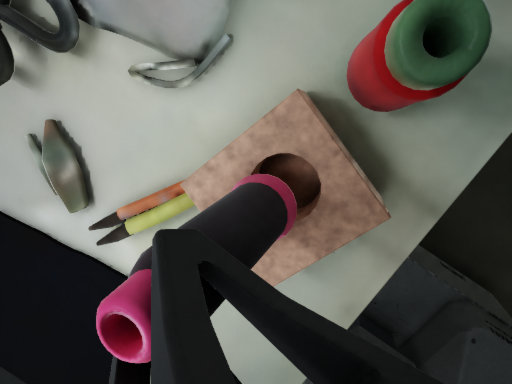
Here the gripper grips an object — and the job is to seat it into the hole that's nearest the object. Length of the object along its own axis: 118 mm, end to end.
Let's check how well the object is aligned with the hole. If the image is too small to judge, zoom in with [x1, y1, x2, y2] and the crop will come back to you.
[20, 94, 310, 384]
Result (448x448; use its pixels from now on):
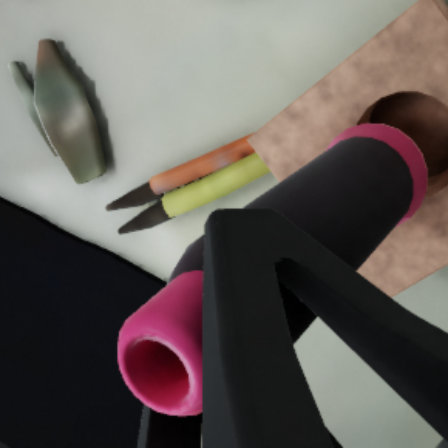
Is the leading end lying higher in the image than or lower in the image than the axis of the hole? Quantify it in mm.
Lower, 10 mm
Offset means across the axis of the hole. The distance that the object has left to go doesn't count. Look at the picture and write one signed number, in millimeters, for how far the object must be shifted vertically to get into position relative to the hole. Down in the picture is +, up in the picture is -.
-10 mm
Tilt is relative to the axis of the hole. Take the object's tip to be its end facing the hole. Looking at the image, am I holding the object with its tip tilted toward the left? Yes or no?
No
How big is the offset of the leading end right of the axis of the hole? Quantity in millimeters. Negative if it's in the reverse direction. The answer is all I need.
-11
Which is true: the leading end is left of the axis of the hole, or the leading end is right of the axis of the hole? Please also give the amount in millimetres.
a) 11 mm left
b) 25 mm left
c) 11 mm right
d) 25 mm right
a
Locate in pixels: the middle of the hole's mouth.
[407, 147]
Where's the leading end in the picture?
[375, 175]
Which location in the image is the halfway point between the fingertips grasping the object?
[213, 265]
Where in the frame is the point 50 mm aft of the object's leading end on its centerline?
[319, 225]
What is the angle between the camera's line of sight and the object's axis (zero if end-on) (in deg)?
25.1°
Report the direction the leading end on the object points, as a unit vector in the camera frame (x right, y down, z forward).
[0.33, -0.24, 0.91]
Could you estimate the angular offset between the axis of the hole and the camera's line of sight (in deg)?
16.4°
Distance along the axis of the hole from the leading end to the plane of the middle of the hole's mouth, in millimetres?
4 mm
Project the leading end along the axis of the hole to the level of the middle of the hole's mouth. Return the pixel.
[377, 172]
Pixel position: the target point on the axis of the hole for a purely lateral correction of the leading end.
[405, 149]
